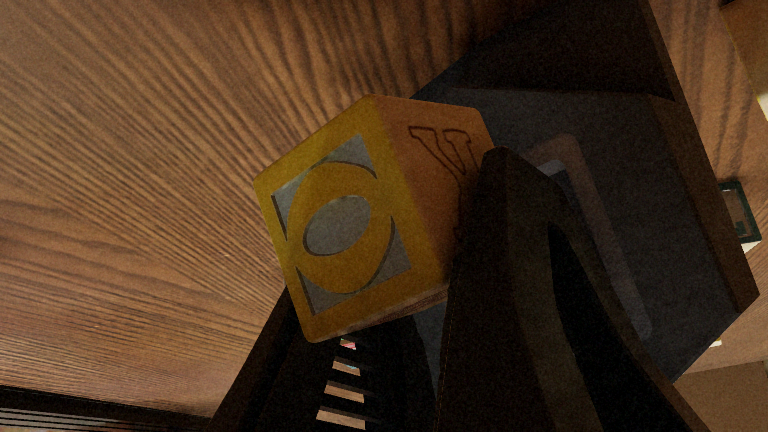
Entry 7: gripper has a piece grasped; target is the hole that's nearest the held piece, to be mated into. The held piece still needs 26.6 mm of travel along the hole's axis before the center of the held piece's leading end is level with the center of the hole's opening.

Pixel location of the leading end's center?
(444, 213)
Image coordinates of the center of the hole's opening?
(517, 264)
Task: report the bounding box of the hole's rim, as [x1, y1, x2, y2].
[427, 156, 626, 363]
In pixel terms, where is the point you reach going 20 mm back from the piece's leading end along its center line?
(378, 220)
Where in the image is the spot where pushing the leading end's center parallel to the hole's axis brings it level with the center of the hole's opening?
(509, 207)
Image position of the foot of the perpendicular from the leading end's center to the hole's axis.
(454, 281)
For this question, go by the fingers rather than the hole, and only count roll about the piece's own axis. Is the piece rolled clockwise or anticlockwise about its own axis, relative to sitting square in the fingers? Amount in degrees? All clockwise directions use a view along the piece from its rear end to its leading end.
2° anticlockwise
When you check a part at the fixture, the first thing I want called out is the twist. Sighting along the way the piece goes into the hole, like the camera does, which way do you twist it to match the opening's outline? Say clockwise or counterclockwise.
clockwise
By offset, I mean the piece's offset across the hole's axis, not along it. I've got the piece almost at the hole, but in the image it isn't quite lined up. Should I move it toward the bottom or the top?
bottom
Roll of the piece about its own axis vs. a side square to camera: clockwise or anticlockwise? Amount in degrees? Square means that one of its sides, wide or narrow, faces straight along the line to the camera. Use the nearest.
19° anticlockwise
